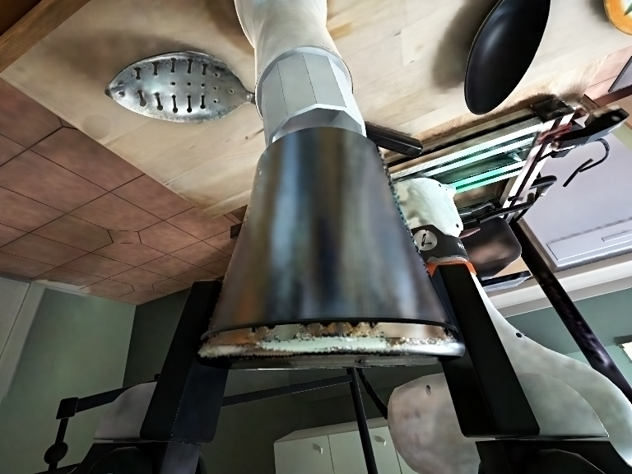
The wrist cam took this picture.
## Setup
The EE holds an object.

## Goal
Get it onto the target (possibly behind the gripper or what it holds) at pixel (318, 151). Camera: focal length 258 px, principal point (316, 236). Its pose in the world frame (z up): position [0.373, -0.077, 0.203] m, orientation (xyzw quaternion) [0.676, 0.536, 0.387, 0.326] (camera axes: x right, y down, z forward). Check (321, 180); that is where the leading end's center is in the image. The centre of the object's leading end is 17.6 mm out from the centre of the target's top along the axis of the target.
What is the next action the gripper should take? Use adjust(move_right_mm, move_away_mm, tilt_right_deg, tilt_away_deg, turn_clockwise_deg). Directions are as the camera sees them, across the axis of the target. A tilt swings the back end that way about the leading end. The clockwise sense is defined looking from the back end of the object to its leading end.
adjust(1.5, 2.8, 9, 0, 0)
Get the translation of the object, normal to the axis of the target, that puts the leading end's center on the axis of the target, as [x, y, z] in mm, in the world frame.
[2.7, 1.6, 0.0]
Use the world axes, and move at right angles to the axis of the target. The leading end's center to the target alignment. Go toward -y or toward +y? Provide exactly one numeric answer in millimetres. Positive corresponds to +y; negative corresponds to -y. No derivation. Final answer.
1.6
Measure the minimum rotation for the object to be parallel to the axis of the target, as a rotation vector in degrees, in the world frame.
[-9, -1, 0]
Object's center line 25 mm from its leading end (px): (323, 240)
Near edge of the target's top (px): (307, 106)
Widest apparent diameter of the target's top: 102 px
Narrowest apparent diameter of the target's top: 79 px
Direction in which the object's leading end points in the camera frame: [-0.02, -0.89, 0.46]
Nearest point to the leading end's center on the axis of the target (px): (326, 183)
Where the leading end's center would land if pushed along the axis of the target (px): (313, 147)
